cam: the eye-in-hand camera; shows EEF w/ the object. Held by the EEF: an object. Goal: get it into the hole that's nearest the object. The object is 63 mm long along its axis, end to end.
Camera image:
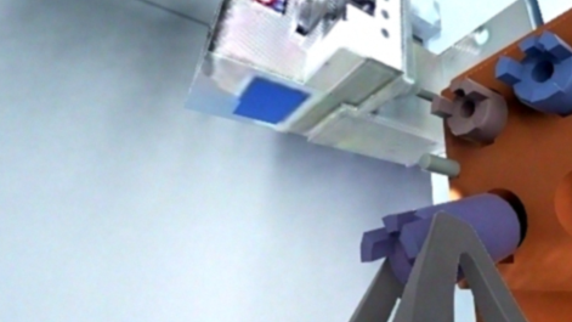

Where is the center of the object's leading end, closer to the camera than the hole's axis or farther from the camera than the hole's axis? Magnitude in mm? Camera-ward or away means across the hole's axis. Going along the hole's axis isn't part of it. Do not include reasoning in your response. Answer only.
0.0 mm
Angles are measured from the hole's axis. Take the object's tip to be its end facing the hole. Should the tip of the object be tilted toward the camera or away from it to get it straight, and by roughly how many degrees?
Toward the camera, 7°
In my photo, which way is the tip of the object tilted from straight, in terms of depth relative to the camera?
Away from the camera
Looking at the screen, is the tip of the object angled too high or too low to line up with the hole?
Too high
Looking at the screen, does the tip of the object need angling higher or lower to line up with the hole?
Lower
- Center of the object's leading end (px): (490, 224)
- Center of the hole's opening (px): (500, 224)
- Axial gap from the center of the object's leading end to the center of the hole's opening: 7.0 mm
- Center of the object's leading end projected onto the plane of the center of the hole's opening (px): (500, 225)
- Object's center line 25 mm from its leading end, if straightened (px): (452, 219)
